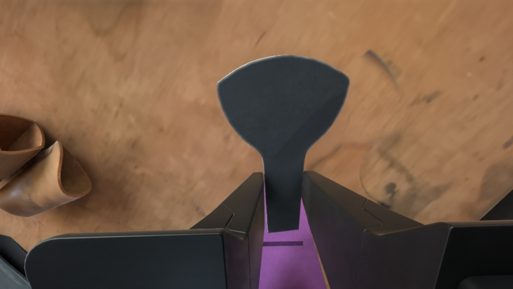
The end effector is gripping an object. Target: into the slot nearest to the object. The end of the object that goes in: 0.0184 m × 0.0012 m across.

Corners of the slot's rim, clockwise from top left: (260, 241), (303, 241), (304, 245), (260, 246)
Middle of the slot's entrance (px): (282, 243)
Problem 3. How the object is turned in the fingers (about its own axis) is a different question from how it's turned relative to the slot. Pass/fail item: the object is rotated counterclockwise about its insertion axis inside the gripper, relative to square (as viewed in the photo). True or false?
True
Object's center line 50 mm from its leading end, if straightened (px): (283, 119)
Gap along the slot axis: 12.3 mm
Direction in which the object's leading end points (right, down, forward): [0.03, 0.94, 0.34]
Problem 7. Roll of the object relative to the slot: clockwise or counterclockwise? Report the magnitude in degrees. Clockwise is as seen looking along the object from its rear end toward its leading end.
Counterclockwise, 8 degrees
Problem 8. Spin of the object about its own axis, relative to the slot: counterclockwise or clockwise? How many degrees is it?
Counterclockwise, 8 degrees
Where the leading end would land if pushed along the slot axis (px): (283, 253)
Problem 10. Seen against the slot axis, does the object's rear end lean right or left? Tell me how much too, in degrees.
0 degrees
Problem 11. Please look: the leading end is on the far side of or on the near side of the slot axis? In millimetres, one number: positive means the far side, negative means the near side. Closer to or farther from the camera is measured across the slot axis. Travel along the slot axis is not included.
-6.3
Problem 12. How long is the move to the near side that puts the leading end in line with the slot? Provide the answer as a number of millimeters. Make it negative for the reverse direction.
-6.3
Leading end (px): (283, 230)
